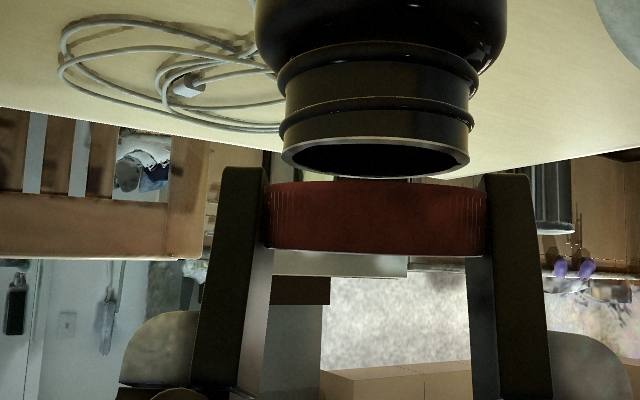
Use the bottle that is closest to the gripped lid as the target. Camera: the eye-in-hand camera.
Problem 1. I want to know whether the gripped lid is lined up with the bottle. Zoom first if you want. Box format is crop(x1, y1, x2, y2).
crop(130, 40, 490, 400)
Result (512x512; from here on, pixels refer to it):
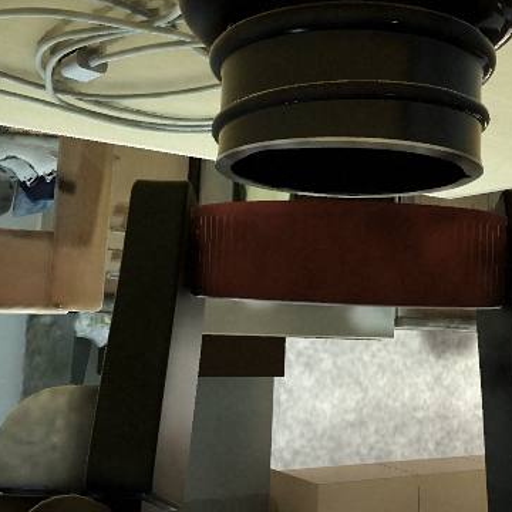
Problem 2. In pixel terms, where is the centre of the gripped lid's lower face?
[347, 216]
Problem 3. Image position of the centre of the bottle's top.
[346, 175]
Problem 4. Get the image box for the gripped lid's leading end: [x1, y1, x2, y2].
[189, 199, 511, 227]
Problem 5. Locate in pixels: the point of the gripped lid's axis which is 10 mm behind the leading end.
[344, 293]
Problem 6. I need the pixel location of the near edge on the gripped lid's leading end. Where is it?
[347, 200]
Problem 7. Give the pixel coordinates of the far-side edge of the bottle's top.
[346, 198]
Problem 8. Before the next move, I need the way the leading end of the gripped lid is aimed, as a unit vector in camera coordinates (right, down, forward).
[0.04, -1.00, 0.06]
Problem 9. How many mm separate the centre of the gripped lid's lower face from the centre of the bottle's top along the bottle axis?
5.6 mm
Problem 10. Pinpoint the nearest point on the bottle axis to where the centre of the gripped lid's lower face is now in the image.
[345, 217]
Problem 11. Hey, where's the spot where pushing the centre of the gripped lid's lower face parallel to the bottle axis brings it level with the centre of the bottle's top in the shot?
[348, 174]
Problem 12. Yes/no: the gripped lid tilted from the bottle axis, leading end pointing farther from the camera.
no
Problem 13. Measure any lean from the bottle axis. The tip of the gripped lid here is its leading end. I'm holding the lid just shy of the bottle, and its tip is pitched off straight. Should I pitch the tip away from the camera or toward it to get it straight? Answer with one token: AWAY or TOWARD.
AWAY
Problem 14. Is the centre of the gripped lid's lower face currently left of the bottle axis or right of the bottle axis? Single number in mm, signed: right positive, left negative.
+0.2
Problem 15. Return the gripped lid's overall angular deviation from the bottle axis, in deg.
3.7°
